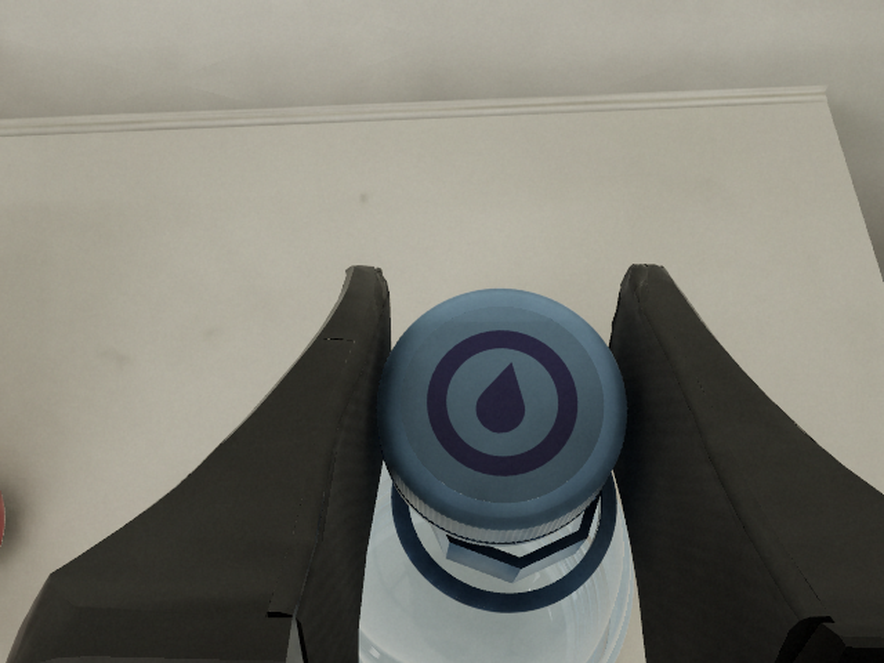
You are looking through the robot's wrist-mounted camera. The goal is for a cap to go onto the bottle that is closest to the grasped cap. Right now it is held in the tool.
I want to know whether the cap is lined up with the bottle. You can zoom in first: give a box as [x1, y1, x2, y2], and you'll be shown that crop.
[210, 200, 640, 630]
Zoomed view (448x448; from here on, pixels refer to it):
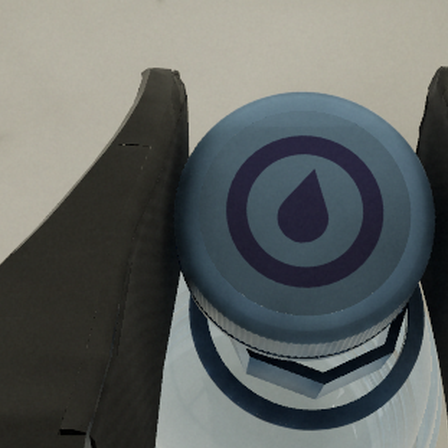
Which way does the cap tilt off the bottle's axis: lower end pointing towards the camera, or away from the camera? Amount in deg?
6 deg away
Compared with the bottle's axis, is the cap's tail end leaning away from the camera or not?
No
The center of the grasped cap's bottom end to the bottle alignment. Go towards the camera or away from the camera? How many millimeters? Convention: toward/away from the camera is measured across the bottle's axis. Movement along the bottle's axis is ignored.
4.2 mm towards
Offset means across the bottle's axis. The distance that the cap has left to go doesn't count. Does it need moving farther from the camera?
No.
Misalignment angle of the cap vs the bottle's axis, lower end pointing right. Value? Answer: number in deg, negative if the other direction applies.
1
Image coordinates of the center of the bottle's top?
(316, 283)
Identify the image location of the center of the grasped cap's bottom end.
(299, 237)
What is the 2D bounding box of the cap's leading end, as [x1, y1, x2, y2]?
[177, 122, 422, 361]
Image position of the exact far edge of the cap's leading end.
(334, 127)
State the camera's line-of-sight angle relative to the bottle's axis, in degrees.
18
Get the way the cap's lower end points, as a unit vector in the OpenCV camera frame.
[0.01, 0.33, 0.94]
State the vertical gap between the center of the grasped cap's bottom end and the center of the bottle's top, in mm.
3.2
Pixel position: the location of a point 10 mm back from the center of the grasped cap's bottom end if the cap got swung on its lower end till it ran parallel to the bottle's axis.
(307, 208)
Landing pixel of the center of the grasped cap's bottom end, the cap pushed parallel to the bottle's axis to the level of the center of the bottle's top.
(297, 245)
